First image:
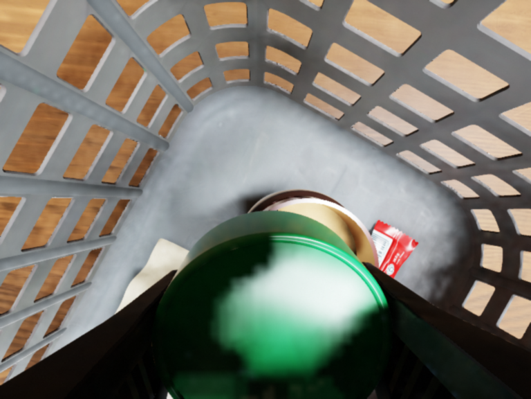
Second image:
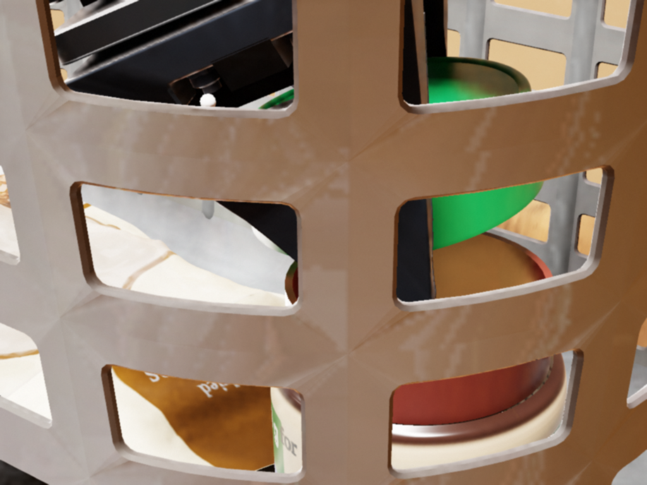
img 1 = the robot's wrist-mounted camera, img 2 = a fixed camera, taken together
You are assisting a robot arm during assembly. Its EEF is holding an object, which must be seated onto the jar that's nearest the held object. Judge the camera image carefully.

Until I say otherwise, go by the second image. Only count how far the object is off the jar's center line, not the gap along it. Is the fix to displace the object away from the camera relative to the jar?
No
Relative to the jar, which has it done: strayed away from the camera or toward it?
away
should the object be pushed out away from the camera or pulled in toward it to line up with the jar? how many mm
pulled in toward the camera, 16.4 mm
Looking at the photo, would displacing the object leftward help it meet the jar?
No
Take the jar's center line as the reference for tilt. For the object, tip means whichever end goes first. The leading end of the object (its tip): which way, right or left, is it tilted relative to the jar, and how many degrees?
Right, 10°
